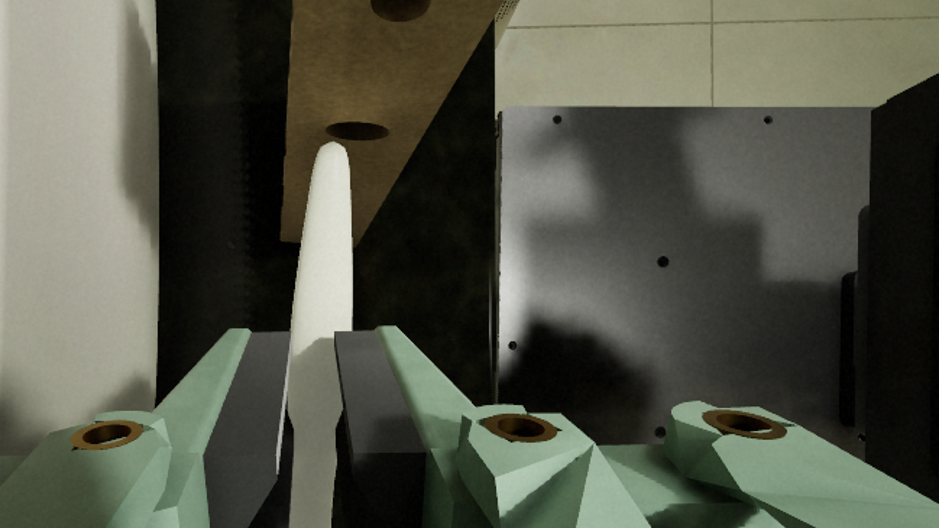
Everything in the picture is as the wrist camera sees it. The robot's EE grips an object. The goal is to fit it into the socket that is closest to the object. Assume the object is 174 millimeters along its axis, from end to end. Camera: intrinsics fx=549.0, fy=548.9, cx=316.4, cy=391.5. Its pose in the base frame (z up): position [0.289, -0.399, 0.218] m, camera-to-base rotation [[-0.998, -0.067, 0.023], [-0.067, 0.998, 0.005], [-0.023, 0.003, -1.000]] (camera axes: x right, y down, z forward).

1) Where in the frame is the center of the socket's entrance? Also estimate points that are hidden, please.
(357, 131)
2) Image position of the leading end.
(333, 142)
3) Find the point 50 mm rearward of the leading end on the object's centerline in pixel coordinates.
(318, 365)
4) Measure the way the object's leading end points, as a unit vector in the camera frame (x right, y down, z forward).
[0.06, -0.98, 0.19]
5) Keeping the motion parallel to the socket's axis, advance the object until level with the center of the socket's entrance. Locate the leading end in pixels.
(334, 130)
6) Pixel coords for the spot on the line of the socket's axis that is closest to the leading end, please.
(356, 144)
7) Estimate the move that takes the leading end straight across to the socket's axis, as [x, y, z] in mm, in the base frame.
[-5.1, 0.0, -0.1]
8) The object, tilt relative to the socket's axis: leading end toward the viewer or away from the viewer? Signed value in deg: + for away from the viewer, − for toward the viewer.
11
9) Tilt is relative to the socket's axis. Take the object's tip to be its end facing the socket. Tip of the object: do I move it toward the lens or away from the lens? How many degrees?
Toward the lens, 11°
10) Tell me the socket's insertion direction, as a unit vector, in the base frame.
[0.00, -1.00, 0.00]
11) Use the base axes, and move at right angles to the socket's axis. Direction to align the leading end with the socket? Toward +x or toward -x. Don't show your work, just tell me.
-x
